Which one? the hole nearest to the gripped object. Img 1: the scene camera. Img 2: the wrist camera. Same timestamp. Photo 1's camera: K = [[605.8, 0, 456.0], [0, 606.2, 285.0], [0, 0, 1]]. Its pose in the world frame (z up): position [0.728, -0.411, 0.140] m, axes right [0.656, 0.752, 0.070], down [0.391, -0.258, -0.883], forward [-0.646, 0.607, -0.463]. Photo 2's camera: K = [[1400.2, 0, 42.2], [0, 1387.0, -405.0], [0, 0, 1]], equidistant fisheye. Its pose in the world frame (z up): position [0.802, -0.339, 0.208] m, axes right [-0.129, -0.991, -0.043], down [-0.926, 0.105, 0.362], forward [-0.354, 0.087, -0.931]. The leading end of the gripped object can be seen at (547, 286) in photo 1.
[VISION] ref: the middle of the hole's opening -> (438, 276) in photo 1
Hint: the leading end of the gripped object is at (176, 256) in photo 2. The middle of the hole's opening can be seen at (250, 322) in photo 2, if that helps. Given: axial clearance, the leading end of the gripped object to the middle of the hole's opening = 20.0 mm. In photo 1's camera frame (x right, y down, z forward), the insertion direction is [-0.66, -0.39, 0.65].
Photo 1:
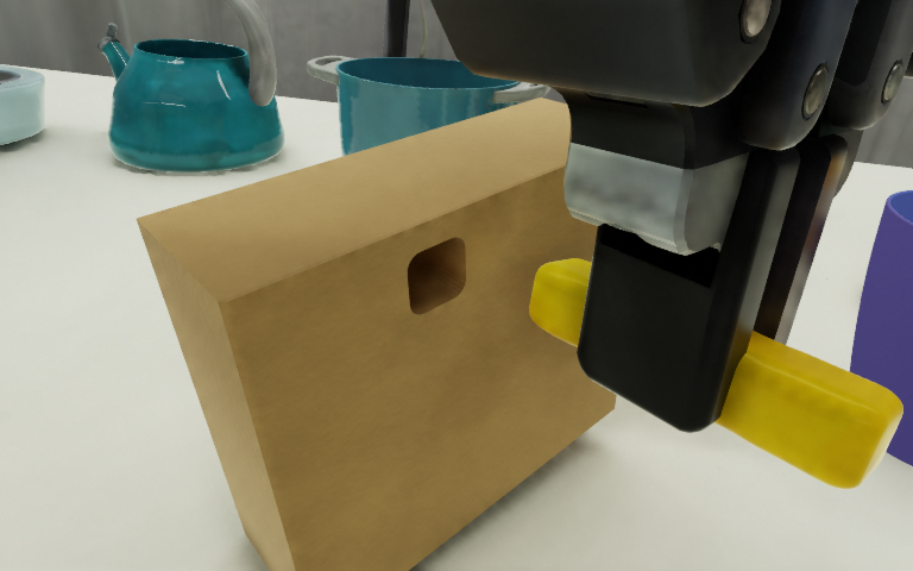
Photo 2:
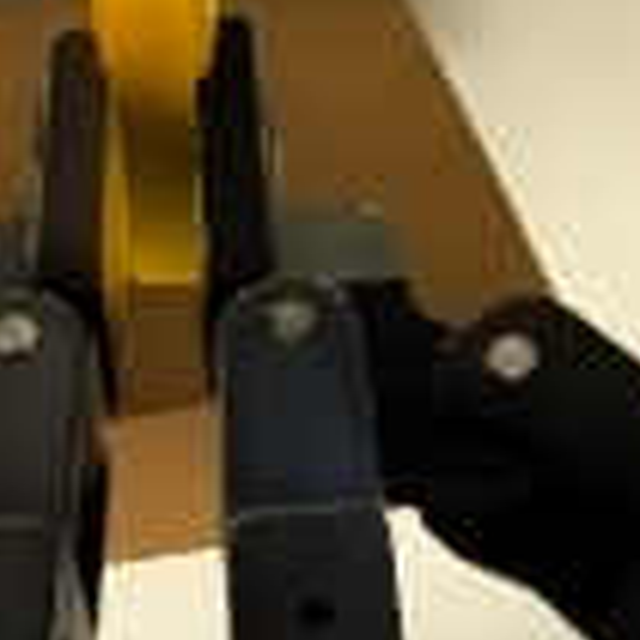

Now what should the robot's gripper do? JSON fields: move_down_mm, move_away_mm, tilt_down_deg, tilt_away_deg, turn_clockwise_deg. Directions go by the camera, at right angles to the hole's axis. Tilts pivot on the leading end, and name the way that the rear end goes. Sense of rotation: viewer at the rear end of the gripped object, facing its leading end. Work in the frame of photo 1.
{"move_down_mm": 8.2, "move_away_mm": -4.7, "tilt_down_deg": 1, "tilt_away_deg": 2, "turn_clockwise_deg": -14}
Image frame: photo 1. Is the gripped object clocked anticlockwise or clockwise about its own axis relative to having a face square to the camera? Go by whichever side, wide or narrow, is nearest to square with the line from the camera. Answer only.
Anticlockwise
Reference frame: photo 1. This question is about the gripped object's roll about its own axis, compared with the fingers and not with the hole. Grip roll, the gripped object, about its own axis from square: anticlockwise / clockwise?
Clockwise
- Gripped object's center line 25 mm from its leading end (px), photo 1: (672, 346)
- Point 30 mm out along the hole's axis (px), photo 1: (556, 346)
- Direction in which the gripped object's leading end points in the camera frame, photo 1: [-0.64, -0.36, 0.68]
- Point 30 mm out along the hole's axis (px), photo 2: (240, 171)
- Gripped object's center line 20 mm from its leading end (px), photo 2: (167, 148)
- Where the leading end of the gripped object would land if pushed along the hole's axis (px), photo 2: (186, 351)
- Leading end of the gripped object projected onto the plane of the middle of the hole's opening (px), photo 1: (472, 247)
